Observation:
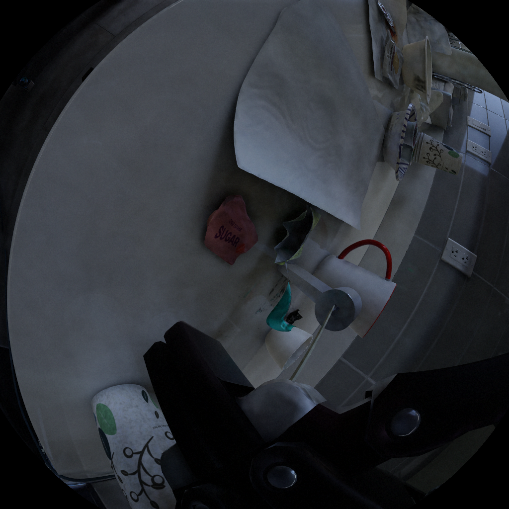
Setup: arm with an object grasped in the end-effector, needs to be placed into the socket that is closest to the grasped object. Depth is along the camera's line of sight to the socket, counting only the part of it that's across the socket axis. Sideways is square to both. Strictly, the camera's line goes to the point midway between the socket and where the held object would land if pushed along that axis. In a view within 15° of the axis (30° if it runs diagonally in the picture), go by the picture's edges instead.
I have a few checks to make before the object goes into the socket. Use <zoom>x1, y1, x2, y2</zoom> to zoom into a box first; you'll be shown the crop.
<zoom>270, 260, 370, 360</zoom>
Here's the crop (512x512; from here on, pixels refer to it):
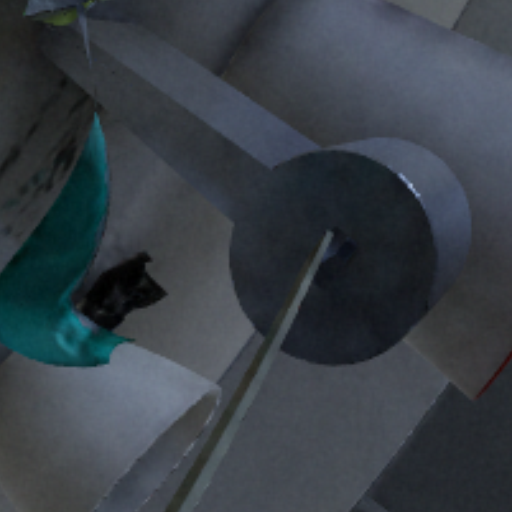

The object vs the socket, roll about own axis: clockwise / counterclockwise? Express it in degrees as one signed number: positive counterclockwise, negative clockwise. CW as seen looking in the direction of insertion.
-1

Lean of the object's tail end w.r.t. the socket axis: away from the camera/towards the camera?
towards

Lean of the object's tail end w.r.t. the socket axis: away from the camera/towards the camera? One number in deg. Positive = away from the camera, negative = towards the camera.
-4

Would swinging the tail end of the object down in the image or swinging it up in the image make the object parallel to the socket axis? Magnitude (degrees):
up, 11°

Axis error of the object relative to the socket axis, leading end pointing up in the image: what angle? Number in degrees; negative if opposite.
+11

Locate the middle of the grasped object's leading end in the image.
(321, 243)

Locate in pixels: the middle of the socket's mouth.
(329, 259)

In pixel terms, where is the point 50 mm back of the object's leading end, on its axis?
(265, 355)

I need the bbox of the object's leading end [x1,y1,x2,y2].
[308, 227, 334, 258]

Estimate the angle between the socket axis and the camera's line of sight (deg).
18°

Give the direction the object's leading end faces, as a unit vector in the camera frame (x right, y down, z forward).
[0.48, -0.03, 0.87]

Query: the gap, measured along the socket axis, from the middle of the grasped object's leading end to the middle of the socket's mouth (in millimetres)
2 mm

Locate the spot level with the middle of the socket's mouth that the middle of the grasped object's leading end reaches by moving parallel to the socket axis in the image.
(324, 241)

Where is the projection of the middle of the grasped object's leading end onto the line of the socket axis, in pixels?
(327, 260)

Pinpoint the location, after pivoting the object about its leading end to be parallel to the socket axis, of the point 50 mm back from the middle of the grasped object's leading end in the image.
(204, 297)
